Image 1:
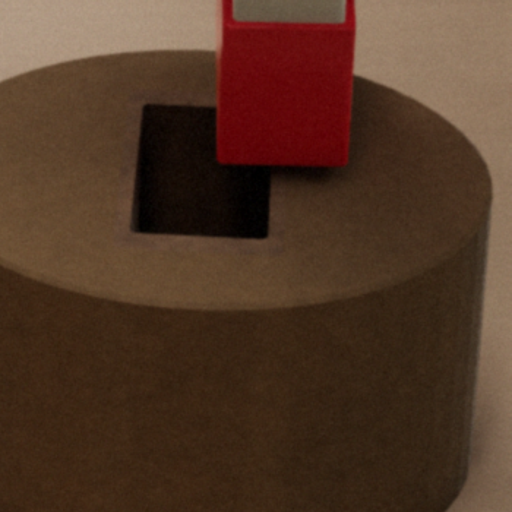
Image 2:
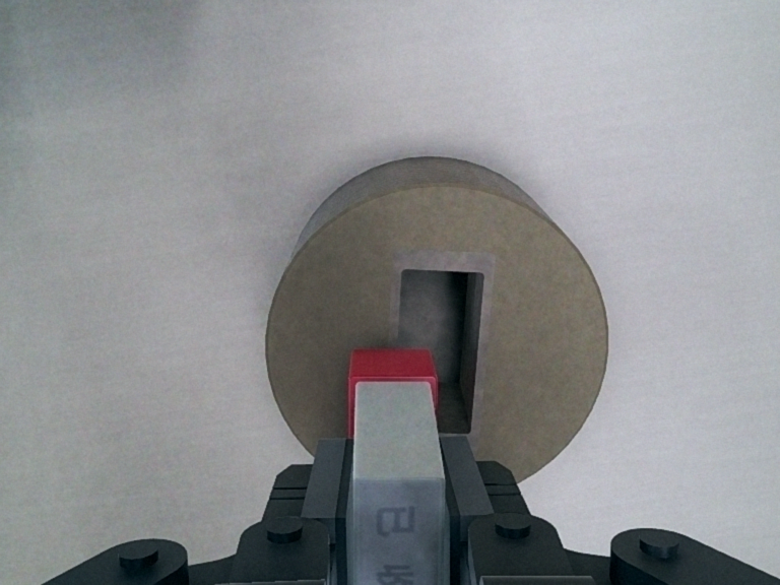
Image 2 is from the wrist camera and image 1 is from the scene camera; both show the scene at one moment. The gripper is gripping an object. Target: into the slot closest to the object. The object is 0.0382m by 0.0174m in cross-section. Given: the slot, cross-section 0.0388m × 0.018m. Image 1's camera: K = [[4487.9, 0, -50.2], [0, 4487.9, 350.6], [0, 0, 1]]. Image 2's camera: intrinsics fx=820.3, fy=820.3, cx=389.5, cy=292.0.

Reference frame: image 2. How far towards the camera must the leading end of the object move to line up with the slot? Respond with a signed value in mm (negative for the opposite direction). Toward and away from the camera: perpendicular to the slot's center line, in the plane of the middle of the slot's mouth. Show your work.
Image 2: leading end at [390, 431], slot at [437, 354]
Image 1: leading end at [279, 89], slot at [203, 169]
Let g be the gap along the axis, d the offset away from image 2's camera, and s the offset to the right in image 2
s ≈ -11.9 mm
In image 2 it looks 15.3 mm out along the axis: 0.37 g + 0.93 d + 0.08 s = 15.3
In image 1 it looks 11.4 mm out along the axis: 0.9 g + 0.44 d - 0.05 s = 11.4
Solving: g = 4.3 mm, d = 15.8 mm
Final answer: 15.8
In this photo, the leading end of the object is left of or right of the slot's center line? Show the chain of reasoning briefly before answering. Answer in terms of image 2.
Leading end at [390, 431], slot at [437, 354]
Gap along the axis ≈ 4.1 mm
Pushed straight in, it lands at [390, 423]
Its miss has a component of 52.4 px left
Scale that way ≈ 4.41 px/mm
Offset = 52.4 / 4.41 = 11.9 mm
Final answer: left
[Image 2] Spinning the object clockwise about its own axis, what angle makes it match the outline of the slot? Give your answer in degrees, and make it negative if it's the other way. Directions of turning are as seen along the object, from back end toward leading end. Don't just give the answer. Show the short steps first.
Across its leading end, its midline runs from [351, 431] to [429, 431]
Matched to the slot, that would run from [351, 429] to [429, 432]
So it's rolled about 2° counterclockwise
Final answer: 2
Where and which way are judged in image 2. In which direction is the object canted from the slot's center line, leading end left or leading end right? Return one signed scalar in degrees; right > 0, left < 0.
-1
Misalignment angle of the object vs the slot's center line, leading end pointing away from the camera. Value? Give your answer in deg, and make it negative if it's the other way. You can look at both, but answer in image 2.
7
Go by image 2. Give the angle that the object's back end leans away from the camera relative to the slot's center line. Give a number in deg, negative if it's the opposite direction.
-7
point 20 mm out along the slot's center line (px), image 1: [210, 33]
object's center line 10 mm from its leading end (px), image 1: [283, 26]
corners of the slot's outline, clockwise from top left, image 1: [143, 103], [274, 110], [268, 239], [129, 232]
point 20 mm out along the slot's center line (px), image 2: [443, 390]
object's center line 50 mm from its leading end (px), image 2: [396, 535]
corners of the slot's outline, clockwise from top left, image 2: [401, 268], [484, 272], [470, 434], [392, 431]
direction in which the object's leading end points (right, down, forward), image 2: [-0.02, -0.18, 0.98]
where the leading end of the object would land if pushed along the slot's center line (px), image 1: [278, 116]
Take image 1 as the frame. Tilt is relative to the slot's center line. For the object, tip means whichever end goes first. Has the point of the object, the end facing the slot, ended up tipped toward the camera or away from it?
Away from it
